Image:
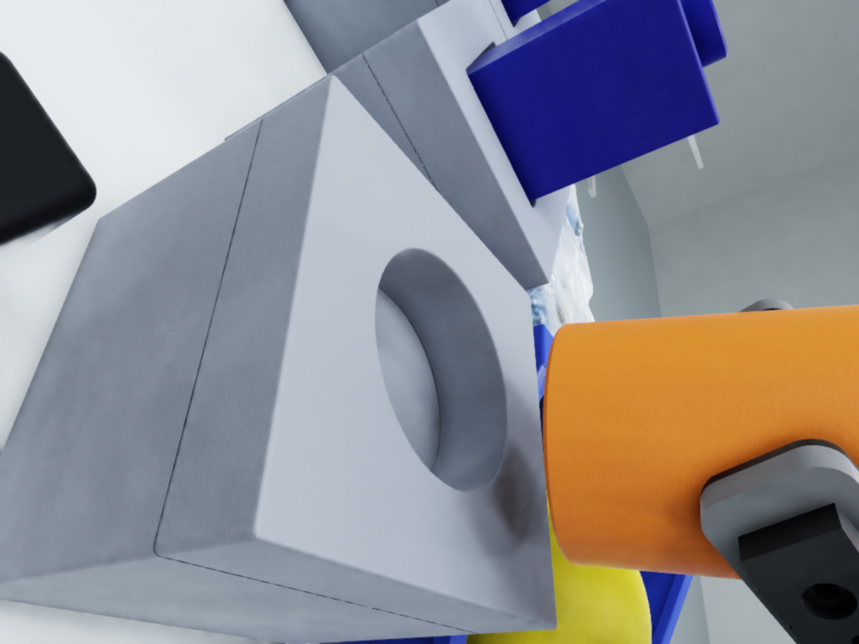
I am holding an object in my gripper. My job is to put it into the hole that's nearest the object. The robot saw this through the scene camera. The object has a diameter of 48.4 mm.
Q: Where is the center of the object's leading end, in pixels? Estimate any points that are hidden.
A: [570, 440]
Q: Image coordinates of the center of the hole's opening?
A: [451, 365]
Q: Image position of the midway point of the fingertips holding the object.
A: [757, 404]
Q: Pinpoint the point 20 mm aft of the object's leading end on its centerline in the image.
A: [673, 441]
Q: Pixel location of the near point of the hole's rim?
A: [382, 371]
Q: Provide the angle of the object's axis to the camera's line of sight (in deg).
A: 79
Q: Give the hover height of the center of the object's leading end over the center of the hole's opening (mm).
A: 17.6
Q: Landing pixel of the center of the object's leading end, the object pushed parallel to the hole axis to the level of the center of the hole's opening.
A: [495, 455]
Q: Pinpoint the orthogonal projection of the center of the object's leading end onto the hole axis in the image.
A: [526, 342]
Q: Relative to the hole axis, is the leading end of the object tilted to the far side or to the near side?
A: Near side
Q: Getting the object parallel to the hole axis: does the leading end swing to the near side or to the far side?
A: Far side
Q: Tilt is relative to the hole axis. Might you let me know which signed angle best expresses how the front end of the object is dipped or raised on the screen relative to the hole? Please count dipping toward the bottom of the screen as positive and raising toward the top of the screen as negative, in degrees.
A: -13°
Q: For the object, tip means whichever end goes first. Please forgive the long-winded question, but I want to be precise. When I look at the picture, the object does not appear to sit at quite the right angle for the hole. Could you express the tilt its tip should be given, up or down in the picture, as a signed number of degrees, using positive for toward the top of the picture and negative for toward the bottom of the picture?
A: -13°
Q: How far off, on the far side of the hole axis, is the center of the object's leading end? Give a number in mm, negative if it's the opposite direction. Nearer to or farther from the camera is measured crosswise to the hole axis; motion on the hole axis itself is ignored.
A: 9.9
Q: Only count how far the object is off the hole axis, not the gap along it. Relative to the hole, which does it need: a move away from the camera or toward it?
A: toward
